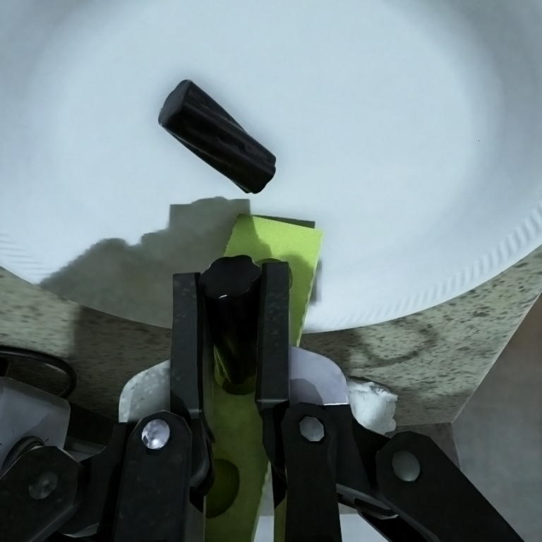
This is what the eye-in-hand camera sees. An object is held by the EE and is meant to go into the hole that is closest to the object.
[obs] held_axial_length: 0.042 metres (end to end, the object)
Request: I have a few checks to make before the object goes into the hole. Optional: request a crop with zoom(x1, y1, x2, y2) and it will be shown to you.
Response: zoom(160, 230, 350, 420)
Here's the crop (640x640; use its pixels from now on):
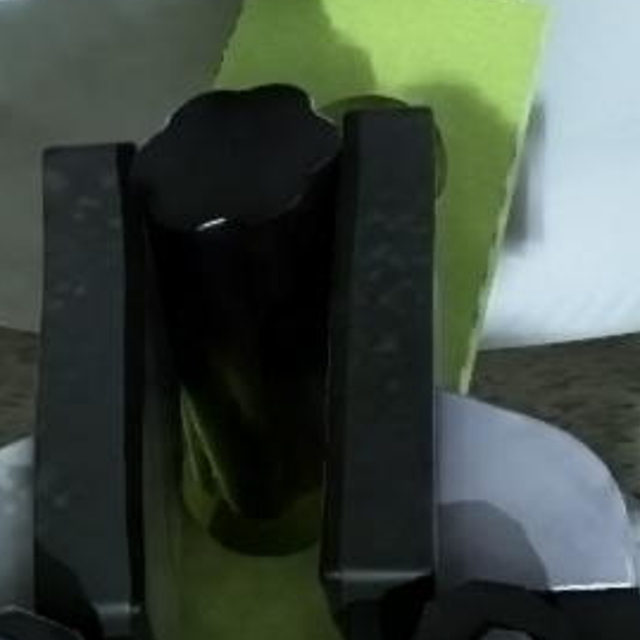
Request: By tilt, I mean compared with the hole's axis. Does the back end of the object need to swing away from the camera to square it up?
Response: No
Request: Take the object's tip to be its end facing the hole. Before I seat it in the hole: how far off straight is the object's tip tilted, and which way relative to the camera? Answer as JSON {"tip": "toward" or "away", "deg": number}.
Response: {"tip": "toward", "deg": 14}
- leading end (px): (278, 451)
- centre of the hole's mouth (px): (275, 461)
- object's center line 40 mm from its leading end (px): (224, 159)
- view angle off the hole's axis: 19 degrees
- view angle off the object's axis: 33 degrees
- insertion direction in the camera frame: [-0.01, 0.52, 0.86]
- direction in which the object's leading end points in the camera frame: [0.05, 0.71, 0.70]
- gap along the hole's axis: 3.0 mm
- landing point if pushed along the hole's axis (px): (280, 461)
